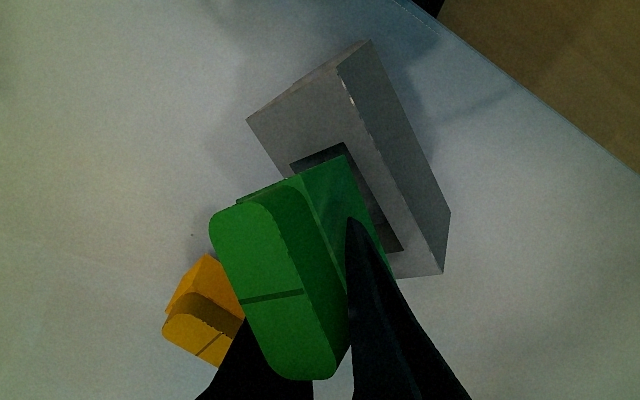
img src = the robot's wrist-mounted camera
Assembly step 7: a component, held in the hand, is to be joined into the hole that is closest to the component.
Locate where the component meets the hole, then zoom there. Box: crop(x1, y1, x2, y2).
crop(110, 30, 480, 400)
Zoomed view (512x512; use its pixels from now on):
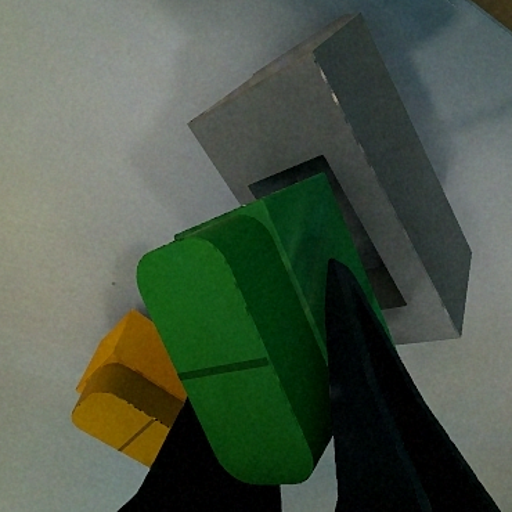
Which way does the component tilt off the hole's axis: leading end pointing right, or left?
Right
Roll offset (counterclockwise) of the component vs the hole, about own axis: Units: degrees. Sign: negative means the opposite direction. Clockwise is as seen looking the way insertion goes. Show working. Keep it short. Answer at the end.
Across its leading end, its midline runs from (283, 188) to (355, 360)
Matched to the hole, that would run from (284, 187) to (354, 360)
So it's rolled about 1° counterclockwise
So: +1
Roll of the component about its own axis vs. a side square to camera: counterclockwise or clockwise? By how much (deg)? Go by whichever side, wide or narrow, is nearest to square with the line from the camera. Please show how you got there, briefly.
Across its leading end, its midline runs from (283, 188) to (355, 360)
Square to the camera, that would run from (257, 207) to (387, 348)
So it's rolled about 24° clockwise
So: 24° clockwise
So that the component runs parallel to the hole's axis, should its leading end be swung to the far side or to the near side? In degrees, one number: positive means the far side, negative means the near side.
-14
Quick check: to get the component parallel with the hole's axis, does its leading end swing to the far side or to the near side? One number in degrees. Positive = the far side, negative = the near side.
-14
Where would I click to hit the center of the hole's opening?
(328, 246)
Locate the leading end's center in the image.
(320, 276)
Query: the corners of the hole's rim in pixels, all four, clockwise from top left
(247, 185), (323, 154), (407, 305), (332, 317)
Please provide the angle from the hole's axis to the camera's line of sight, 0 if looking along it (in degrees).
41
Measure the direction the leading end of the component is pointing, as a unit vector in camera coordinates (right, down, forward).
[0.44, -0.28, 0.85]
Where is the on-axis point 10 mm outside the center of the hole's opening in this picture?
(319, 263)
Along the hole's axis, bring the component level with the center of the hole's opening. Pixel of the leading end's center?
(334, 249)
